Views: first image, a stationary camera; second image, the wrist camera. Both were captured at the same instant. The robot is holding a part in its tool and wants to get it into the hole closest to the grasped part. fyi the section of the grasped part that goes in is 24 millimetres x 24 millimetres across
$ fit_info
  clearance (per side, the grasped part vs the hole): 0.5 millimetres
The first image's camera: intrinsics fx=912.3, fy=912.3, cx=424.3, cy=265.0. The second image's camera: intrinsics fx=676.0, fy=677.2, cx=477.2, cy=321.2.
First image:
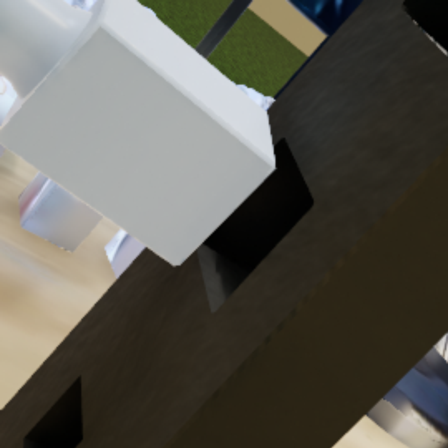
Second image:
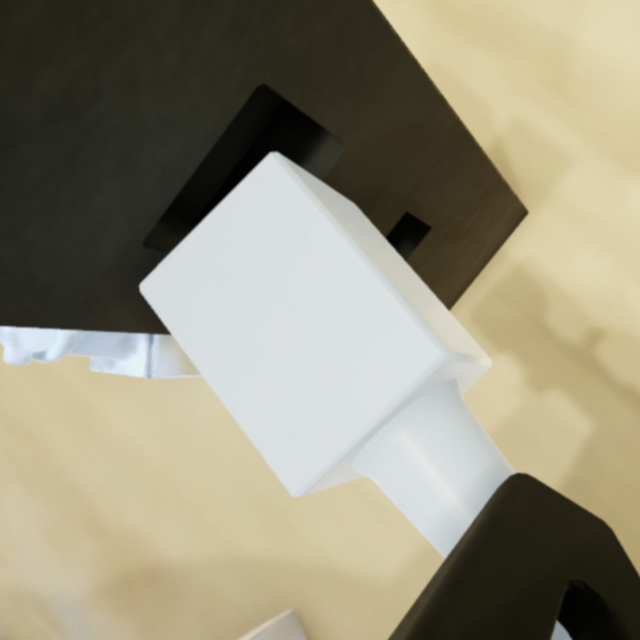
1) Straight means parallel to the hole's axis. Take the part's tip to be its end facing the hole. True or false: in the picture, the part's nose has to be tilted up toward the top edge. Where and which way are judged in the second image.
False
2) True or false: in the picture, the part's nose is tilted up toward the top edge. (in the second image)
True
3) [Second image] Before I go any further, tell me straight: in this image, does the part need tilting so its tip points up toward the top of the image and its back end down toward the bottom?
No
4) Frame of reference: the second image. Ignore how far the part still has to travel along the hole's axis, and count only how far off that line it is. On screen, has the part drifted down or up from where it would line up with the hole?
Down
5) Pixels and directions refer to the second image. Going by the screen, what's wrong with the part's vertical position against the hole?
It's low
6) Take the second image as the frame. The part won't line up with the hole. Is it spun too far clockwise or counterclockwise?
It's spun 2° too far clockwise.
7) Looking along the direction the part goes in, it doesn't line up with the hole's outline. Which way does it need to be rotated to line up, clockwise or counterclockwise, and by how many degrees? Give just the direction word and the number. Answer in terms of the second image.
counterclockwise 2
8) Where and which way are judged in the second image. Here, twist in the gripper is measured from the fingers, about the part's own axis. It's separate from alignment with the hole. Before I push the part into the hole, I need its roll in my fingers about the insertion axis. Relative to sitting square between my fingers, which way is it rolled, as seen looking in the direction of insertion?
Clockwise
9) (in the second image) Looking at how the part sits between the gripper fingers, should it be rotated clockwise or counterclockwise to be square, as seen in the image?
Counterclockwise
